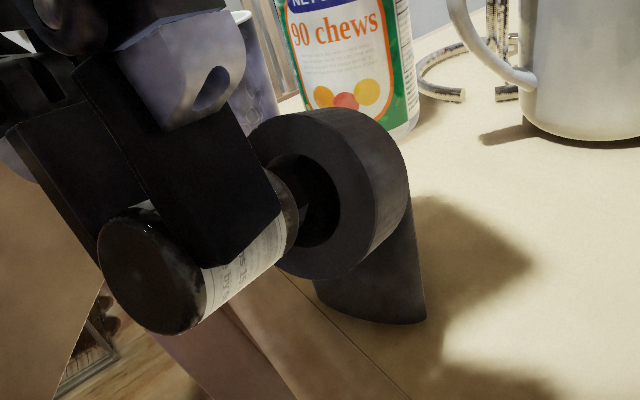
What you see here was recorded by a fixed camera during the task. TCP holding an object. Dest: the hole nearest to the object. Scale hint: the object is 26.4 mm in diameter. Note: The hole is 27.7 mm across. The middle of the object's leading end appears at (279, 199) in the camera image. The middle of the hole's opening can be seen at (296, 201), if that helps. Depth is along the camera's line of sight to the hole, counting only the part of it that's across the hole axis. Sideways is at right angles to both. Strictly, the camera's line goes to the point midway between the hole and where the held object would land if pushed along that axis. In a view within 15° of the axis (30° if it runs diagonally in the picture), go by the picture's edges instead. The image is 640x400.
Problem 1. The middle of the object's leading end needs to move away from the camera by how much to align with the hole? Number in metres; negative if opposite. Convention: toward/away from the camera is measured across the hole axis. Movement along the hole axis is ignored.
-0.002
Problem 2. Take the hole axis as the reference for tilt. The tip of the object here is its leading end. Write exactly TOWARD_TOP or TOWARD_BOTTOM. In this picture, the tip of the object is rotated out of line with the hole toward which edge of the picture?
TOWARD_TOP
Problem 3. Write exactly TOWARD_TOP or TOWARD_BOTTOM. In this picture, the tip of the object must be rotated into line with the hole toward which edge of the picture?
TOWARD_BOTTOM
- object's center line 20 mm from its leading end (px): (231, 226)
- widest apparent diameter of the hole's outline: 98 px
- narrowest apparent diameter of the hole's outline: 77 px
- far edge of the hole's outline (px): (264, 216)
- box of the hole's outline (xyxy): [258, 153, 340, 247]
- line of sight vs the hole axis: 38 deg
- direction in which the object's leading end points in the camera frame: [0.49, -0.33, 0.81]
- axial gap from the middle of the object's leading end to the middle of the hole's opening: 0.004 m
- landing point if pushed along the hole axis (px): (287, 195)
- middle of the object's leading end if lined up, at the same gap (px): (289, 205)
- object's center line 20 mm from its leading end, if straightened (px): (229, 221)
